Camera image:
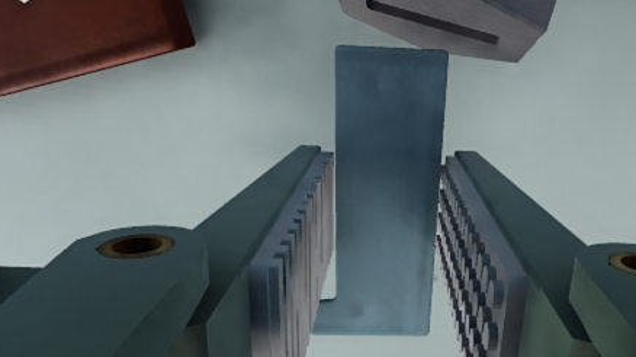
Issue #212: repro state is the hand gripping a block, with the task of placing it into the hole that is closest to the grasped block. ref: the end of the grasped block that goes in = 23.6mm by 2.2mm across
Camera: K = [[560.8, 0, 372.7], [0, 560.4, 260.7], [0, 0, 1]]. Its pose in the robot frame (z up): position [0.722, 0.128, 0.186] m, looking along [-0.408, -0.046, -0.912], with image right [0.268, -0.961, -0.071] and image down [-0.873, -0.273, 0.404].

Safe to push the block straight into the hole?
No. Tilt the block's rear end 11.8° left and 13.3° closer to the camera, pivoting on its leading end. Turn it 9.2° counterclockwise, as seen from its rear end. Move the block 6.4 mm right. Then push it straight in.

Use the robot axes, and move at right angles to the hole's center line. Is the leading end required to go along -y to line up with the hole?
yes

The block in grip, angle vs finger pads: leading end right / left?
right

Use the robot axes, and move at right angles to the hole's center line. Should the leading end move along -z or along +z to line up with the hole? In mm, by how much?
0.4 mm -z

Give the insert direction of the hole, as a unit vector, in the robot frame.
[0.96, 0.00, -0.29]

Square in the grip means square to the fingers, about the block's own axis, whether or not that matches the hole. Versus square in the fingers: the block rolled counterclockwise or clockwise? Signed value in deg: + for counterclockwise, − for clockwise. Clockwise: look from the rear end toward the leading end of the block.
-5.2

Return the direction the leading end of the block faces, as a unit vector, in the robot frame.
[0.98, 0.21, -0.06]

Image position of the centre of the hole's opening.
(432, 22)

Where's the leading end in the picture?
(392, 46)

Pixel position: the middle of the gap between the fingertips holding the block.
(385, 205)

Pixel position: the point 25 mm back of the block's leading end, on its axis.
(383, 170)

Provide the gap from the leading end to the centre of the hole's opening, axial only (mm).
6.6

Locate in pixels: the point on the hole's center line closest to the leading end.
(423, 55)

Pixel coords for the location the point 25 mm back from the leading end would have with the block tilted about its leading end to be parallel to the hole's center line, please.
(358, 168)

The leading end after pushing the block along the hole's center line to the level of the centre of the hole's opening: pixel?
(402, 12)
